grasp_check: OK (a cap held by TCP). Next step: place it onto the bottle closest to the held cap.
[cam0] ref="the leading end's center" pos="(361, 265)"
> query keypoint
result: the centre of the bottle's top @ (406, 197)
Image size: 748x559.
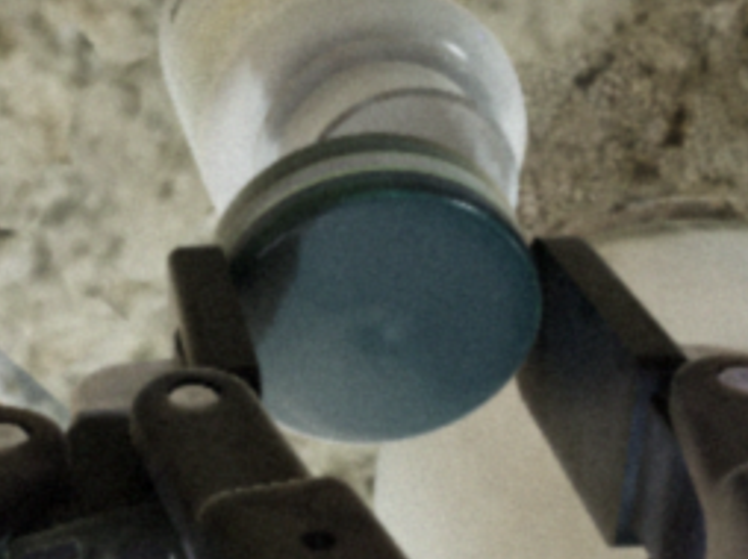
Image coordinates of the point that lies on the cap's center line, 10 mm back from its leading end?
(372, 311)
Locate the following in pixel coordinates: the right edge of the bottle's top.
(518, 195)
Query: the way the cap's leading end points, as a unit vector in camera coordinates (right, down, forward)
[0.02, -0.55, 0.83]
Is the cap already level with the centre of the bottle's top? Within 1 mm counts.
no
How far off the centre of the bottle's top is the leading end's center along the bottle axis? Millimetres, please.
14.5 mm
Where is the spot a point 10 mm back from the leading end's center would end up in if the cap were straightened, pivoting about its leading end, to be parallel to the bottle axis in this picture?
(380, 297)
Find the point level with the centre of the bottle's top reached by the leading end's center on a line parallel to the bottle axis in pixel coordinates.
(336, 226)
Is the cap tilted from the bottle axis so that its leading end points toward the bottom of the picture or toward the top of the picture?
up
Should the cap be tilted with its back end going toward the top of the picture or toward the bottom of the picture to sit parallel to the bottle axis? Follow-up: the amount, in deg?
up, 12 deg
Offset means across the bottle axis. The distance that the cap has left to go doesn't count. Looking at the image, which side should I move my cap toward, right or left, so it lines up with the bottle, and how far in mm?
Right, 9.5 mm
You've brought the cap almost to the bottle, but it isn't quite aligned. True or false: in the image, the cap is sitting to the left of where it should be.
True
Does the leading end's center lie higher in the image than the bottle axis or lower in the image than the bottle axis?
lower
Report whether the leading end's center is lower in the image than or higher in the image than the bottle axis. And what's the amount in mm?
lower, 4.2 mm
